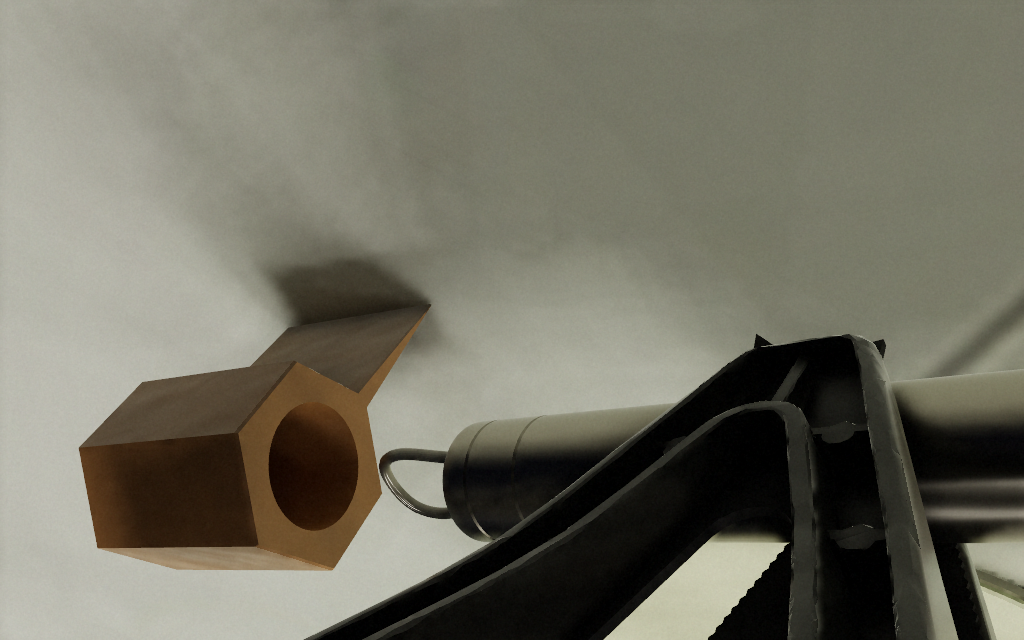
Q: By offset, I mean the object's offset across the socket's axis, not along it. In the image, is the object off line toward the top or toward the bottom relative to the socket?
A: Toward the bottom

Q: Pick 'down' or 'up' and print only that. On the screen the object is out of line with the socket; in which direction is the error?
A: down

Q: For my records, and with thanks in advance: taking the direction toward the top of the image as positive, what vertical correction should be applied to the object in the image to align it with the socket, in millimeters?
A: +3.5 mm

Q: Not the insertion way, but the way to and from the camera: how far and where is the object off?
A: 7.5 mm too close to the camera

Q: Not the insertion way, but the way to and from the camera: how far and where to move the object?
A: 7.5 mm farther from the camera

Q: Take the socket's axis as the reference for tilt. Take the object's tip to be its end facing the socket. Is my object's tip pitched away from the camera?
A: Yes.

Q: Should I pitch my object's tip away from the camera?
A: No.

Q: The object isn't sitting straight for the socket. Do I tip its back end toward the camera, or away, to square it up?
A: Away
